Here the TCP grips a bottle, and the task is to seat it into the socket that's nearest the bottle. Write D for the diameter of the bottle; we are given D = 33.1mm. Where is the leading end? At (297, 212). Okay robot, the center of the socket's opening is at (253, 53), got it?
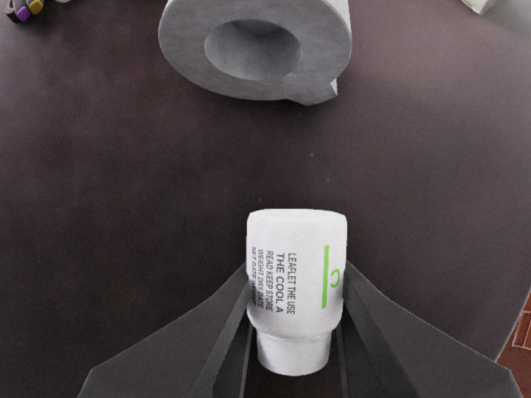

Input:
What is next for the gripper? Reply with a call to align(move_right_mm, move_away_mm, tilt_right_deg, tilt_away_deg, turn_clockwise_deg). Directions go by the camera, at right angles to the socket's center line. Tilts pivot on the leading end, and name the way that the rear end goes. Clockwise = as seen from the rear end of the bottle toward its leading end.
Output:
align(-19.8, -4.0, -2, -14, 0)

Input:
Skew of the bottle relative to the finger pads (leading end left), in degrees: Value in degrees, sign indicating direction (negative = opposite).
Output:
0
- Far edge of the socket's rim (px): (254, 80)
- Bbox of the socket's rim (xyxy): [204, 19, 302, 80]
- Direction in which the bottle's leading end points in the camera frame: [0.03, -0.99, 0.10]
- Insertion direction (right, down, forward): [0.03, -0.94, 0.34]
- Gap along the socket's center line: 60 mm
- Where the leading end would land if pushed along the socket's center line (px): (301, 63)
